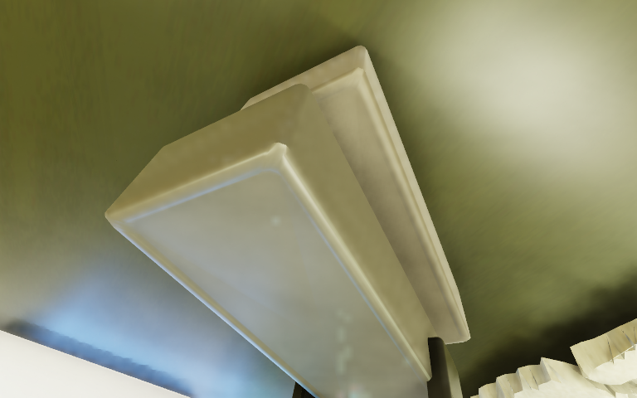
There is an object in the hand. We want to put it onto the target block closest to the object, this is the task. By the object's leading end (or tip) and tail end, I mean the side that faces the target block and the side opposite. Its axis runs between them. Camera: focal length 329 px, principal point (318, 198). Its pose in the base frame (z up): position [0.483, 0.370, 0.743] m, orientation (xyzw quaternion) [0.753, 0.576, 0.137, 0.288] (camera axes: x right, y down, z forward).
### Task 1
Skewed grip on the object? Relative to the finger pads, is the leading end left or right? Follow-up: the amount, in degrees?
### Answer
0 deg
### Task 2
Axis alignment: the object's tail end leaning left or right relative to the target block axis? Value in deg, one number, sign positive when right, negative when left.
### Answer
1
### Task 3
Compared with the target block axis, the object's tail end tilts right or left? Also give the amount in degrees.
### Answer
right, 1 deg
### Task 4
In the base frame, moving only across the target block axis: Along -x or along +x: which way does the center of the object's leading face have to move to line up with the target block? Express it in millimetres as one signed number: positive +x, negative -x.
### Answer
4.0
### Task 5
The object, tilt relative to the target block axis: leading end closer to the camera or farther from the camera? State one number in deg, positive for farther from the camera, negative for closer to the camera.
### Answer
-4
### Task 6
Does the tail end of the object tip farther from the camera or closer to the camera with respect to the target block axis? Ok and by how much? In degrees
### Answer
farther, 4 deg
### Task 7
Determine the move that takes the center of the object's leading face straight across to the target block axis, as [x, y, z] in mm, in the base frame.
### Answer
[4.0, 12.0, 0.0]
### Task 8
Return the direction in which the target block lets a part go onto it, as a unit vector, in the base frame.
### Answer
[0.00, 0.00, -1.00]
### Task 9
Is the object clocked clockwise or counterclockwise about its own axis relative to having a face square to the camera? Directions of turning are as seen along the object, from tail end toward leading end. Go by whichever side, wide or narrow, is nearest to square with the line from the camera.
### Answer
counterclockwise
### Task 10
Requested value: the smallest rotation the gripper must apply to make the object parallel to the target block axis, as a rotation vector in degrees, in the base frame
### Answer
[0, -4, 0]
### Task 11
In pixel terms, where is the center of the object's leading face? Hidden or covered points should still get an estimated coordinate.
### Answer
(333, 269)
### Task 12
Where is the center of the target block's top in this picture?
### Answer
(369, 257)
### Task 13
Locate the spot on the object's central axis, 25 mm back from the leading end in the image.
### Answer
(327, 337)
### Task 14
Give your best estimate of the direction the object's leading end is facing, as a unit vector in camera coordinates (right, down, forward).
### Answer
[0.11, -0.65, 0.76]
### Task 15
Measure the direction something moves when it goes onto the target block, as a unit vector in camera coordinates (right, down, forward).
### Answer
[0.12, -0.59, 0.80]
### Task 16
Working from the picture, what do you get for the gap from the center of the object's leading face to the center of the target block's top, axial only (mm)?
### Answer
7.5 mm
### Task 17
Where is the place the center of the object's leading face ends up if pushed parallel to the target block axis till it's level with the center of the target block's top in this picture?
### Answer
(335, 254)
